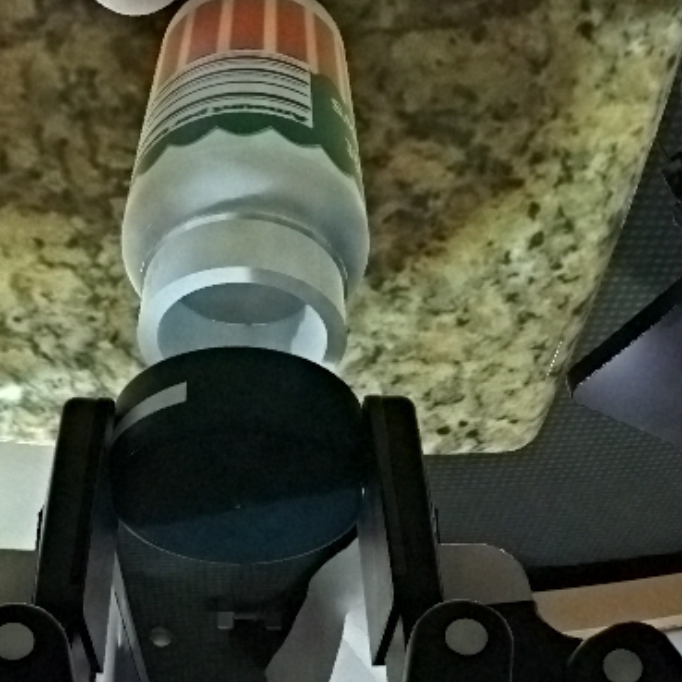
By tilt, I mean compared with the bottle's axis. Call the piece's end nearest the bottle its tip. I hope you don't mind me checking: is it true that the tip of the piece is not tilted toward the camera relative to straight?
Yes
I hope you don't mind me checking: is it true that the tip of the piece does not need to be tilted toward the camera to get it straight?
No
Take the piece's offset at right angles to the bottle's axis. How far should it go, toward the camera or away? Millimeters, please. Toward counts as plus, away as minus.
-4.6 mm
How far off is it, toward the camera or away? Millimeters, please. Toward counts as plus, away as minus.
+4.6 mm
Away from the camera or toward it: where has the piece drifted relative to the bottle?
Toward it
